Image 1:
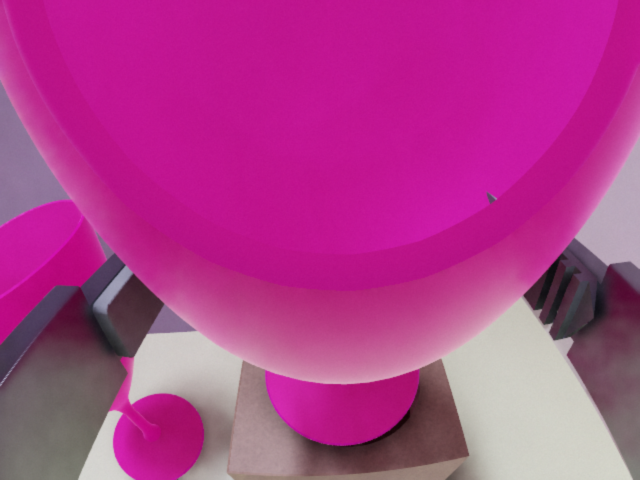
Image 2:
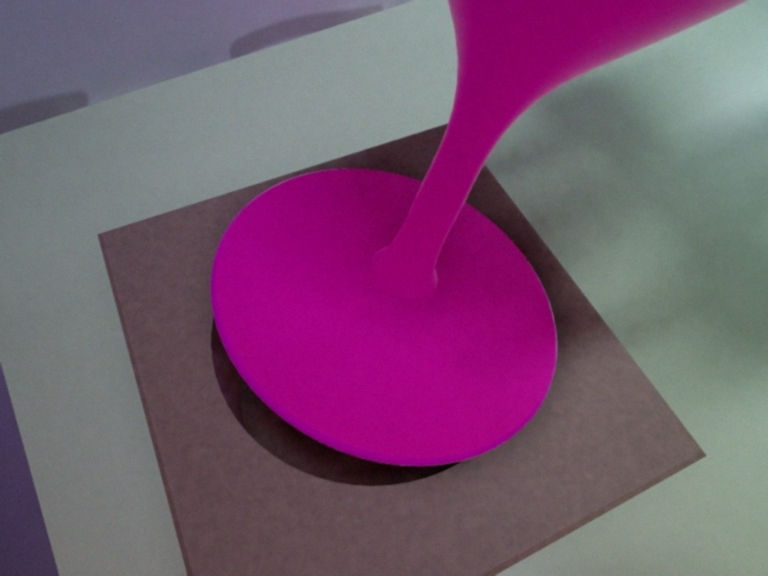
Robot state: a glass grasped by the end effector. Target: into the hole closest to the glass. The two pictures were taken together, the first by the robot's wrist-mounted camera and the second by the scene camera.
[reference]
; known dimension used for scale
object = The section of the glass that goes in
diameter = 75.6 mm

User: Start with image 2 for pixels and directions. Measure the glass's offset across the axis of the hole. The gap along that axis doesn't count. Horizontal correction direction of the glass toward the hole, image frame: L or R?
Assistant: L
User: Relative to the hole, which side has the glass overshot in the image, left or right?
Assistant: Right
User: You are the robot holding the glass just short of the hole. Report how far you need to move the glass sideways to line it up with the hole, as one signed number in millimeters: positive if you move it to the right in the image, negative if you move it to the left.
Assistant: -4.3 mm
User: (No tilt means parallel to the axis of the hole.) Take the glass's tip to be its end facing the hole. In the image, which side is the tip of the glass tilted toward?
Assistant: Left
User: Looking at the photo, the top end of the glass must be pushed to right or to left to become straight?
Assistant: left
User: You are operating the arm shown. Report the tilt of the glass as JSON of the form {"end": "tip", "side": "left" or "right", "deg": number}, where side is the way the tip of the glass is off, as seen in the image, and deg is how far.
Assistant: {"end": "tip", "side": "left", "deg": 13.5}
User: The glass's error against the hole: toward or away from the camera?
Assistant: Toward
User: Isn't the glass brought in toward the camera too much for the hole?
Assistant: Yes
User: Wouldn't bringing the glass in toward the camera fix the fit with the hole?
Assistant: No
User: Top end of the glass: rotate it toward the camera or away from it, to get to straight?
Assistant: Toward
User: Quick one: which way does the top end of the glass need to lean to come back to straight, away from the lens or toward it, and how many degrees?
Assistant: Toward the lens, 7.3°
